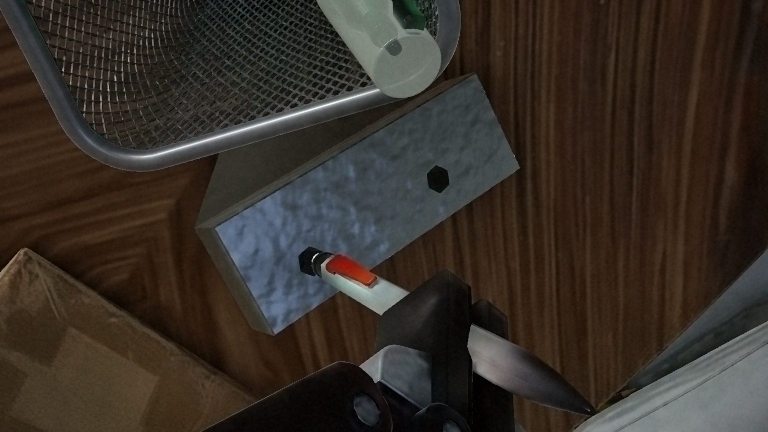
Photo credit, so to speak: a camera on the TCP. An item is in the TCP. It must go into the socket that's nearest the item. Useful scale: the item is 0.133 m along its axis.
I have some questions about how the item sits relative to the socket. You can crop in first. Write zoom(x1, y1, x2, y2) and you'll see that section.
zoom(260, 220, 370, 330)
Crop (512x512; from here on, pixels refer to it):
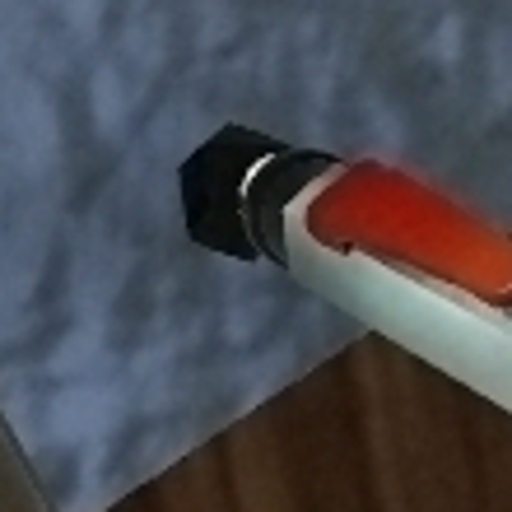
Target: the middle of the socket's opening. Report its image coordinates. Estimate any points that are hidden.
(240, 192)
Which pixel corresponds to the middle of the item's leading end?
(283, 198)
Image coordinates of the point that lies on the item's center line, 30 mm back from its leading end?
(447, 288)
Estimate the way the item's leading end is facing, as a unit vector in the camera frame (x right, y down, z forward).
[-0.38, -0.12, 0.92]
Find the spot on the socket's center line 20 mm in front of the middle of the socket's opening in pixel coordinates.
(366, 201)
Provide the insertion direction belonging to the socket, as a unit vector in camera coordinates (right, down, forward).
[-0.47, 0.02, 0.88]
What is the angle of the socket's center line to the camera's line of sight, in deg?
23.2 deg
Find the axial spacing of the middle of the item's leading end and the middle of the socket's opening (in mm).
10.9 mm
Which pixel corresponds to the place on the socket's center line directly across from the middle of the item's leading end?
(307, 197)
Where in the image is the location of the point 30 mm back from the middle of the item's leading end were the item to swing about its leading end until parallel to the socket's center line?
(493, 212)
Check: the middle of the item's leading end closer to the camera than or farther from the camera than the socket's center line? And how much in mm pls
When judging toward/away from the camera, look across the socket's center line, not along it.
Closer, 1.6 mm
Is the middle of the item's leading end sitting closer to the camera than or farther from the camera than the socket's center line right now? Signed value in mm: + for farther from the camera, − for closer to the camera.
-1.6
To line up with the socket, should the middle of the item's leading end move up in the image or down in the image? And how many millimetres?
Up, 0.2 mm
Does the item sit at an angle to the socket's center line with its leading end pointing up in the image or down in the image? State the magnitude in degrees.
Up, 8.7 deg
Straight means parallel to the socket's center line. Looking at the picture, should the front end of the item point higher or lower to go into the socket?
lower
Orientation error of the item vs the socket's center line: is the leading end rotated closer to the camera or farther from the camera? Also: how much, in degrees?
Farther, 4.7 deg
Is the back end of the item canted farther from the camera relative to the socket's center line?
No
